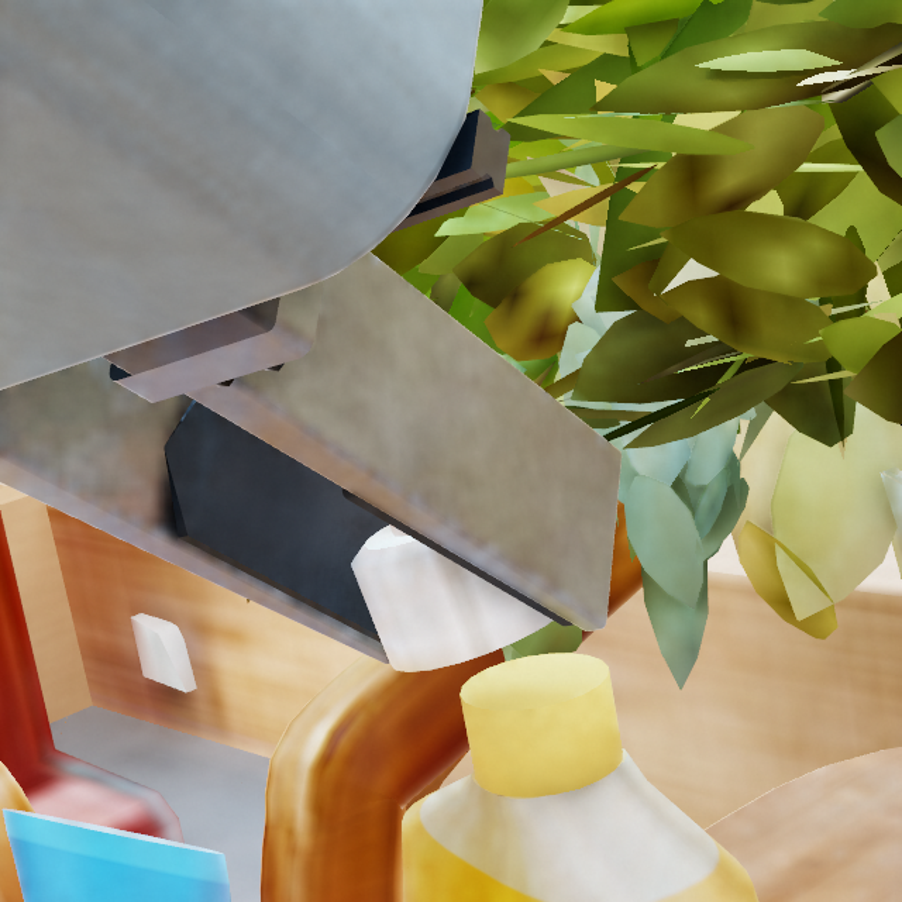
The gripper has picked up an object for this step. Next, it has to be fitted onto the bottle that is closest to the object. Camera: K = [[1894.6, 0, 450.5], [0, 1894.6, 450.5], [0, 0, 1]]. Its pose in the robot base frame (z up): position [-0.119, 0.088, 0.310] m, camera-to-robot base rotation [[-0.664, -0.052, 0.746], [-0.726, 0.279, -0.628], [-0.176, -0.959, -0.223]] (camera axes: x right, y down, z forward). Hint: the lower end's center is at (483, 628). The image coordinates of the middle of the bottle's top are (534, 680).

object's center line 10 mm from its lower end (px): (460, 570)
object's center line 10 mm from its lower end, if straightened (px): (472, 568)
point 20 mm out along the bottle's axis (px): (514, 566)
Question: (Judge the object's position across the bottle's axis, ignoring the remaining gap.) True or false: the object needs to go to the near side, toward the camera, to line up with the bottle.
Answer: False
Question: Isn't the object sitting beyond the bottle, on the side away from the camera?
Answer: No
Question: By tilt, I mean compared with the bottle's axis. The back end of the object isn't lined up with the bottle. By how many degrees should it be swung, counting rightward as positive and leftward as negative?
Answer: +11°
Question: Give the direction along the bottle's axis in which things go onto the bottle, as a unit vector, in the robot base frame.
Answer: [0.00, 0.00, -1.00]
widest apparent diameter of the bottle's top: 148 px
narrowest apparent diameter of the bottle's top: 52 px
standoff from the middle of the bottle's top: 15.6 mm
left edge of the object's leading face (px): (390, 663)
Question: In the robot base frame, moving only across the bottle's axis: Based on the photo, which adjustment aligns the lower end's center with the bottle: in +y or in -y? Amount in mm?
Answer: -y, 14.9 mm
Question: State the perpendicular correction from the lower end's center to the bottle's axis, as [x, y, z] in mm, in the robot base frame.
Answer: [7.2, -14.9, 0.0]
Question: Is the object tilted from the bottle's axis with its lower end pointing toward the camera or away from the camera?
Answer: toward
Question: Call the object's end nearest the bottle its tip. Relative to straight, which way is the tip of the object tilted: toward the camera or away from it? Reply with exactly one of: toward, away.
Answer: toward
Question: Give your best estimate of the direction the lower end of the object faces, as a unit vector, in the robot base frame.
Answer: [-0.18, -0.09, -0.98]
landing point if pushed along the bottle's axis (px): (500, 720)
